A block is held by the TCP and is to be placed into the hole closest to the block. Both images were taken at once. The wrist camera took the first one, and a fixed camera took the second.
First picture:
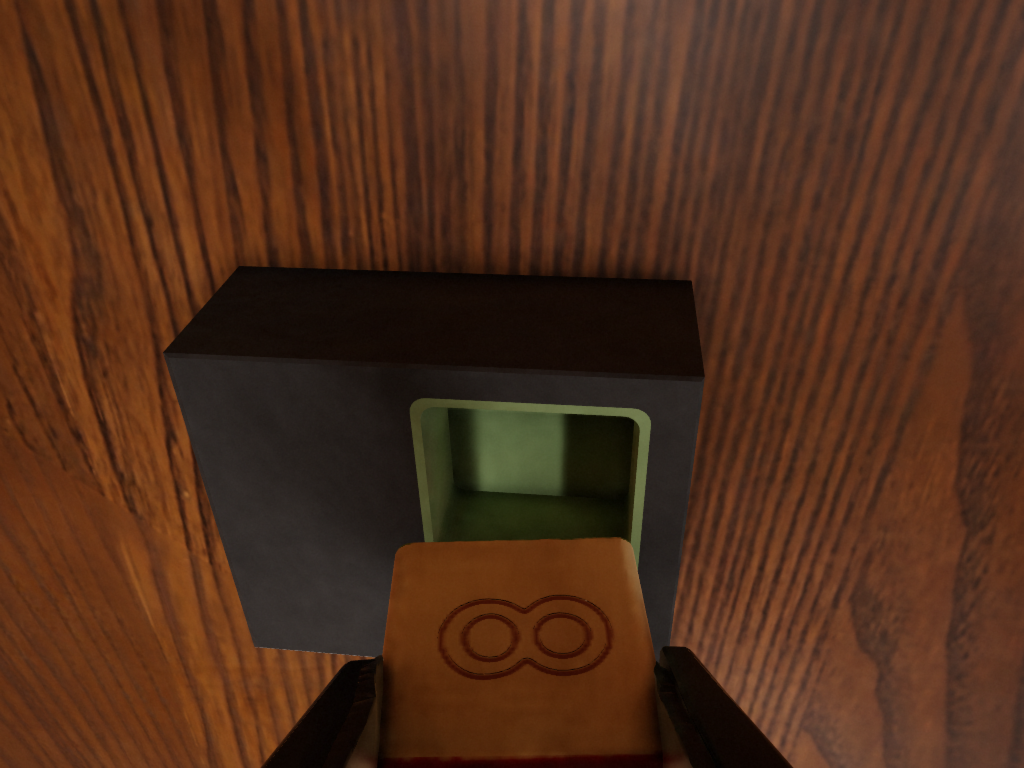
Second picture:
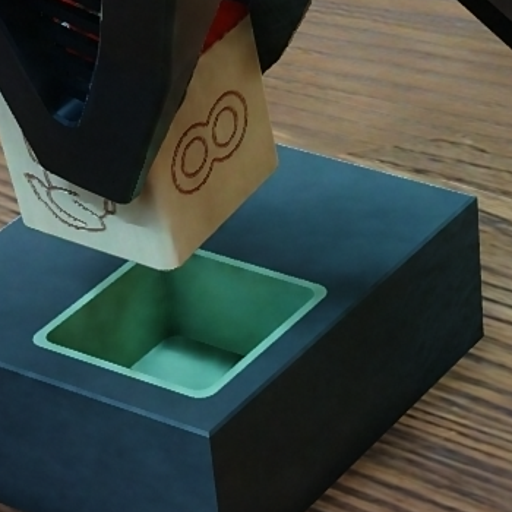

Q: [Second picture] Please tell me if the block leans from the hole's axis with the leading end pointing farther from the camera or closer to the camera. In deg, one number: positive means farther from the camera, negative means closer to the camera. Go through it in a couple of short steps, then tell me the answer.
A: If it were straight, the block would be seen about 60° from end-on
It's seen about 54° from end-on
Its tail end leans 60 - 54 = 6° closer to the camera, so its leading end points farther from the camera
Final answer: 6
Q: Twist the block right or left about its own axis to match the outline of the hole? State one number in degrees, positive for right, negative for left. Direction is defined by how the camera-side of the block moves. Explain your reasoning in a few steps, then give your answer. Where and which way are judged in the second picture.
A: Across its leading end, its midline runs from x=77, y=172 to x=230, y=218
Matched to the hole, that would run from x=77, y=172 to x=231, y=218
So it's rolled about 1° left
Final answer: 1
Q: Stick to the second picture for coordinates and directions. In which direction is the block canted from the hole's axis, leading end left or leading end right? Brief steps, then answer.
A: Leading end at x=152, y=195
10 mm back along its center line: x=140, y=144
If it were straight, that would be at x=145, y=139
The difference has a component of 5.5 px left
At about 6.54 px/mm, that's 5.5 / 6.54 = 0.8 mm
Its tail end leans asin(0.8 / 10) = 5° that way, so its leading end points right
Final answer: Right
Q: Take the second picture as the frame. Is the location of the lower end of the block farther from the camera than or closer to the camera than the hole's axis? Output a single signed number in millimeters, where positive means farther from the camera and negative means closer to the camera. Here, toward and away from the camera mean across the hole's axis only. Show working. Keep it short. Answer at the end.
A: The second picture: leading end at x=152, y=195, hole at x=181, y=314
The first picture: leading end at x=515, y=617, hole at x=529, y=495
Let g be the gap along the axis, d the offset away from the second picture's camera, and s the offset to the right in the second picture
s ≈ -2.1 mm
In the second picture it looks 19.1 mm out along the axis: 0.84 g + 0.54 d = 19.1
In the first picture it looks 0.5 mm across the axis (right is positive): -0.68 d - 0.74 s = 0.5
Solving: g = 21.7 mm, d = 1.6 mm
Final answer: 1.6
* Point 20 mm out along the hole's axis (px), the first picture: x=514, y=594
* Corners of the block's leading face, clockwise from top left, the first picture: x=393, y=540, x=633, y=533, x=619, y=683, x=413, y=689
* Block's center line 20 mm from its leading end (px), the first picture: x=520, y=754
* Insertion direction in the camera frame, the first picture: [0.12, -0.56, 0.82]
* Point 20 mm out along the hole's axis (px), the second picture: x=168, y=208
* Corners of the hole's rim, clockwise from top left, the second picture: x=39, y=339, x=161, y=243, x=320, y=291, x=203, y=393
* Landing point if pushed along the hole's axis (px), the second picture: x=167, y=311
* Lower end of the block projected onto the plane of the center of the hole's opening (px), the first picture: x=531, y=507
